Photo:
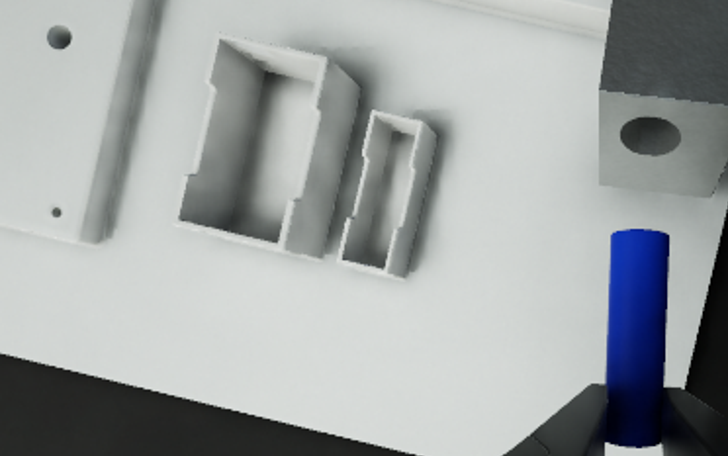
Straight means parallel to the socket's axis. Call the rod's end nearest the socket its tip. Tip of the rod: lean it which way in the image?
Right
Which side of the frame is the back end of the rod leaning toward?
Right
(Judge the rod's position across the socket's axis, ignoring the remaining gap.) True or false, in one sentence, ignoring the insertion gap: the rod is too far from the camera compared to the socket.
False, it is not too far from the camera.
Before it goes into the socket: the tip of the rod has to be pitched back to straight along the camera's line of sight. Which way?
Away from the lens
